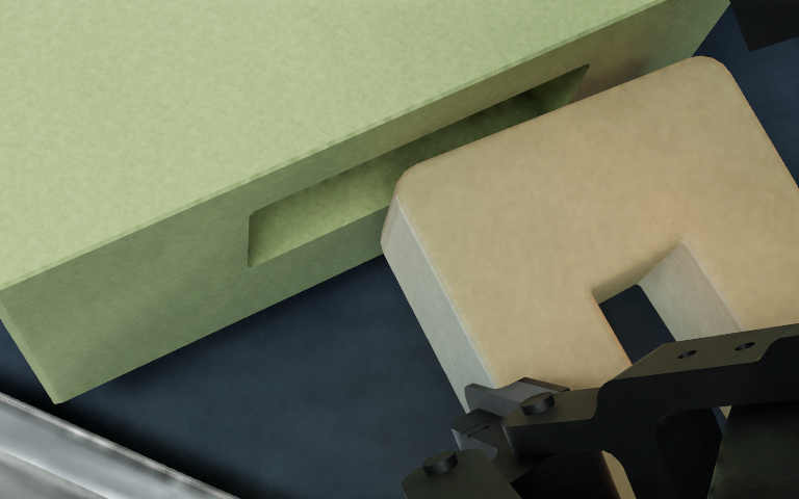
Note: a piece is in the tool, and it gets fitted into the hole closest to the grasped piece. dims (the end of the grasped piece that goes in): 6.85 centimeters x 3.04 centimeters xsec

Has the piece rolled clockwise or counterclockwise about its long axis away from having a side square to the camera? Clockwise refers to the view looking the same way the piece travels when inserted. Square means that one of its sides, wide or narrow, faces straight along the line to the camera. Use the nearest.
Clockwise

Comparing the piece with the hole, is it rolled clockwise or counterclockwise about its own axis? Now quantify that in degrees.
Counterclockwise, 1°

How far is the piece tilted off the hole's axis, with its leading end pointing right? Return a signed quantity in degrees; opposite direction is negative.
3

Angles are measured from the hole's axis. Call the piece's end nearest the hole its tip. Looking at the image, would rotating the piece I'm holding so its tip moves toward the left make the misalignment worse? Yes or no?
No
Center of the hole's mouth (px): (415, 168)
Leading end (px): (539, 138)
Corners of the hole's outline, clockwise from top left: (249, 213), (592, 61), (552, 131), (247, 269)
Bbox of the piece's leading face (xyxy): [379, 47, 708, 224]
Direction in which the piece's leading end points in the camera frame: [-0.41, -0.88, 0.23]
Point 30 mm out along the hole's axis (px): (492, 305)
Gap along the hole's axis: 5.7 mm
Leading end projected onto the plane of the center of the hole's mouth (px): (524, 113)
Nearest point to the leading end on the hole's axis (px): (429, 193)
